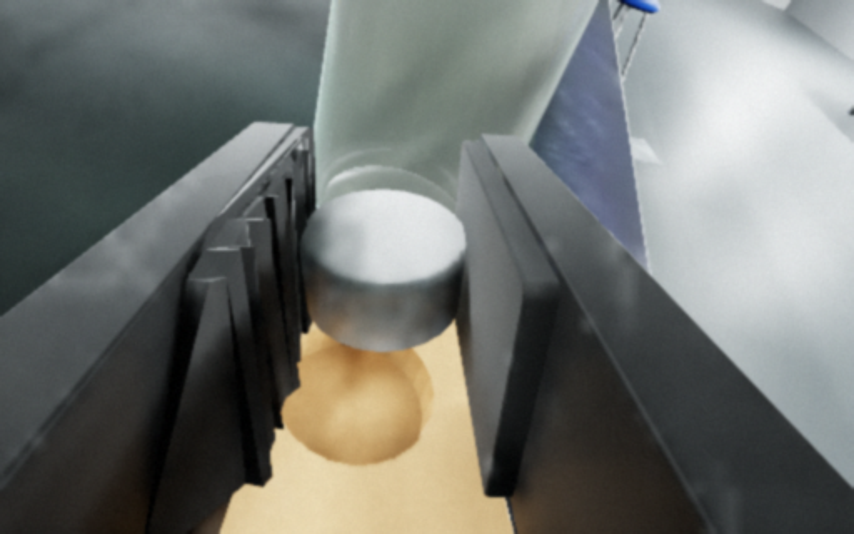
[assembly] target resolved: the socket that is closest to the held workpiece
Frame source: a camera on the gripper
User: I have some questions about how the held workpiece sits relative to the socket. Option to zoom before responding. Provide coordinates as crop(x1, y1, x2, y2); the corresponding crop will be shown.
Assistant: crop(100, 124, 510, 534)
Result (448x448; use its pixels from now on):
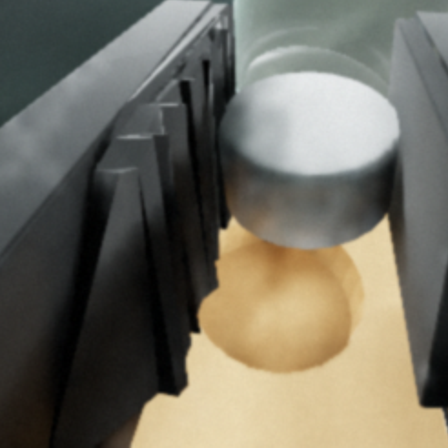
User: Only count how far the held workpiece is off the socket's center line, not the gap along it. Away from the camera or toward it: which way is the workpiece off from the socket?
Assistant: away
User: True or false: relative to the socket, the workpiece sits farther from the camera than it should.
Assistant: True
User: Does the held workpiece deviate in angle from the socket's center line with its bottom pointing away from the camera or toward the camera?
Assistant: Toward
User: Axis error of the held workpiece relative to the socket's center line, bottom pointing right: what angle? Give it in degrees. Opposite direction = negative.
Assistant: 13
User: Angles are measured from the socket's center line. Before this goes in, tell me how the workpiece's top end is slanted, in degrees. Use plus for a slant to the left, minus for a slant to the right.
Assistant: +13°
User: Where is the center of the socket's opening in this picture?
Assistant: (281, 286)
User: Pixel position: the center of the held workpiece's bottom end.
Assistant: (309, 191)
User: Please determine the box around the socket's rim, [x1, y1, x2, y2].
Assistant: [191, 217, 364, 373]
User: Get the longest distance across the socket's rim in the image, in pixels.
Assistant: 175 px
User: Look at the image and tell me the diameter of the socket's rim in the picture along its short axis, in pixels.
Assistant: 154 px
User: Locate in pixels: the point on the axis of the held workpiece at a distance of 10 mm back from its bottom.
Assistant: (310, 138)
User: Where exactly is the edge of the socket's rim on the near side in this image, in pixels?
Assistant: (253, 368)
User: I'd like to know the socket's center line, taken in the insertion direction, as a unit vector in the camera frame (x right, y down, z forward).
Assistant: [-0.28, 0.69, 0.67]
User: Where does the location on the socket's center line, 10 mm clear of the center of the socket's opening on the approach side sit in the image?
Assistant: (293, 253)
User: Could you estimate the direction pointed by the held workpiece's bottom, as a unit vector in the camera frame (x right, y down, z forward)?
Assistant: [-0.07, 0.78, 0.62]
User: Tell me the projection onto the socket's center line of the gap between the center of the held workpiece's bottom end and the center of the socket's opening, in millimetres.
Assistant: 20.4 mm
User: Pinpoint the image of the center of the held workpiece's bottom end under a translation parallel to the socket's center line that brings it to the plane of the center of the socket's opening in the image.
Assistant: (284, 265)
